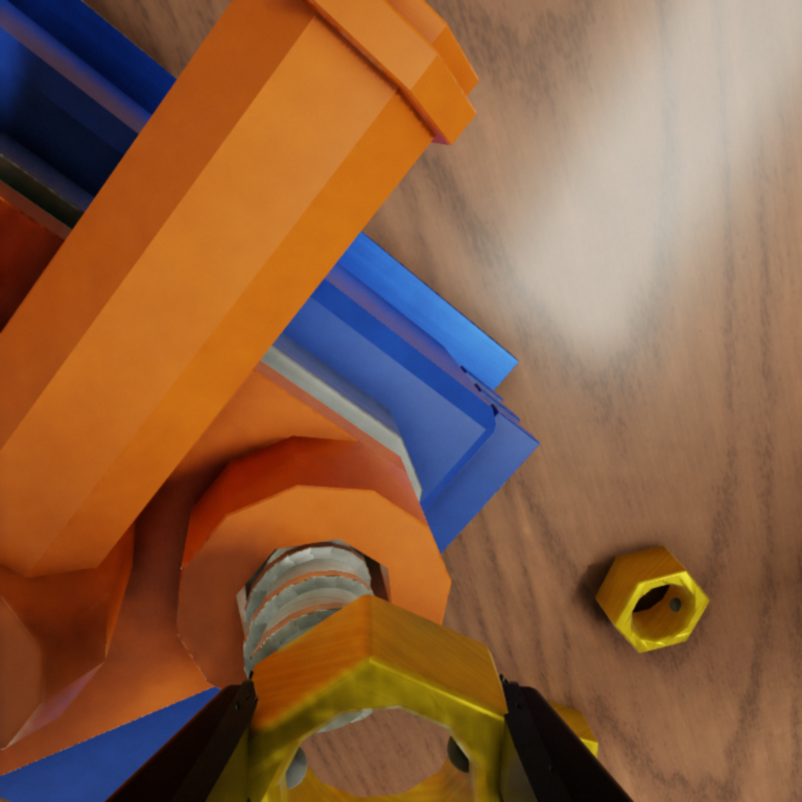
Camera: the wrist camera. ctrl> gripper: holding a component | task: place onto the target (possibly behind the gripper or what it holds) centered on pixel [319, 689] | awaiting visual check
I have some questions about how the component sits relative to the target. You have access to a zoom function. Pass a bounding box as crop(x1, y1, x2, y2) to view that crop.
crop(220, 422, 600, 802)
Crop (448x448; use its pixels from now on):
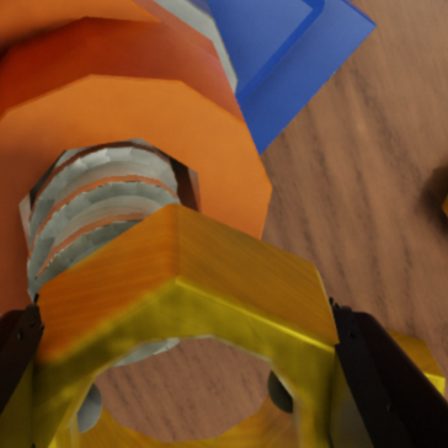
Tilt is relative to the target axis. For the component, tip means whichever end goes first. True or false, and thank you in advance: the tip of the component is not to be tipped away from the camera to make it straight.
True
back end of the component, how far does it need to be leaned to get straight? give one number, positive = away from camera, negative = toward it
+12°
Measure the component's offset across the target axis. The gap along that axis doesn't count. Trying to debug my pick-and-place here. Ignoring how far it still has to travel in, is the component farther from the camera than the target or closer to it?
Farther
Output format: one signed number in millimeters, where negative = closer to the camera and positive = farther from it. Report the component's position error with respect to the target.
1
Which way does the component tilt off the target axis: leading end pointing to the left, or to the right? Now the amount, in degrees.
Right, 6°
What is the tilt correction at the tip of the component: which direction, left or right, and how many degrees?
Left, 6°
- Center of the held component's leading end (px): [183, 347]
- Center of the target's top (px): [116, 315]
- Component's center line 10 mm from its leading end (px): [185, 408]
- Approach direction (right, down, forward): [-0.18, -0.36, 0.92]
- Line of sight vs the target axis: 43°
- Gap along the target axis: 6 mm
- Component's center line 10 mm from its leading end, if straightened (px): [198, 425]
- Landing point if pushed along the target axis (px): [176, 308]
